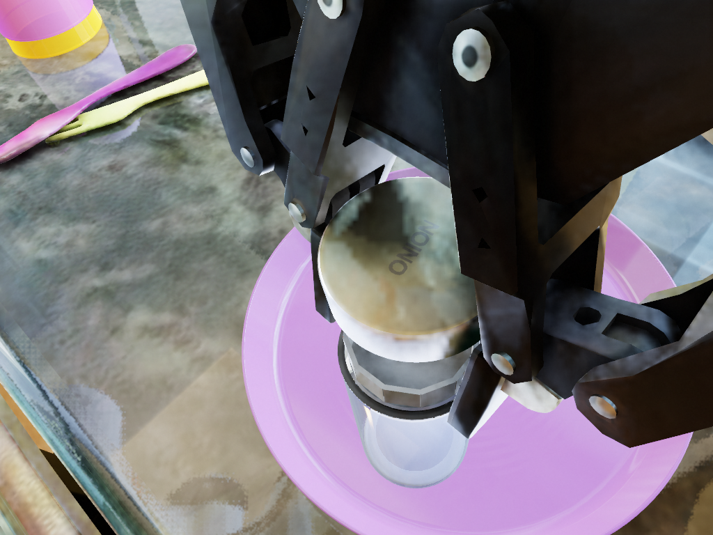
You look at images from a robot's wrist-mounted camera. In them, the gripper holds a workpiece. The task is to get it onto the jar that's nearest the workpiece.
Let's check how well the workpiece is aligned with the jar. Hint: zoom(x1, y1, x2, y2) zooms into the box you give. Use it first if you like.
zoom(270, 160, 550, 440)
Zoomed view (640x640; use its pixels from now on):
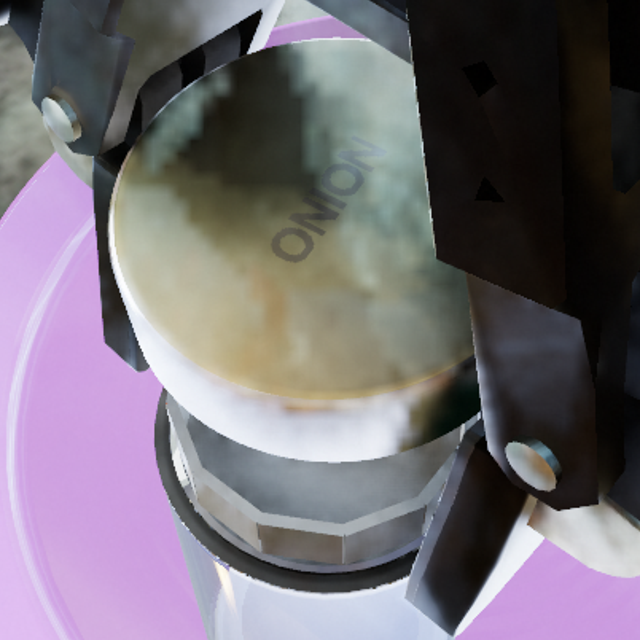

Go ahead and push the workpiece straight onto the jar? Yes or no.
No. Swing the workpiece's top 2.5 deg to the far side, pivoting on its leading end. Move the workpiece 1 mm left and 2 mm to the near side. Then slide it straight on.

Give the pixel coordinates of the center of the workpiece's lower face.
(332, 269)

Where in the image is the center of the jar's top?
(322, 386)

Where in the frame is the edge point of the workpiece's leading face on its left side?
(129, 276)

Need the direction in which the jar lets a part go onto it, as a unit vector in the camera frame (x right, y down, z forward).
[0.10, 0.58, 0.81]

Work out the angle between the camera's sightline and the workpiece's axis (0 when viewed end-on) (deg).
31.7 deg

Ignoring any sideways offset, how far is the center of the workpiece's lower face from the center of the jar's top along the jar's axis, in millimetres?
22 mm

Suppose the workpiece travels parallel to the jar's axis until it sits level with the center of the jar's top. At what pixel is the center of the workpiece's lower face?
(333, 373)

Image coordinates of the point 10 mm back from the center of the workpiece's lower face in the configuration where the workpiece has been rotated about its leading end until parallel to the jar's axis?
(331, 212)

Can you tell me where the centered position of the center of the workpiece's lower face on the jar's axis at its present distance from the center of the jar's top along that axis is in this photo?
(319, 283)
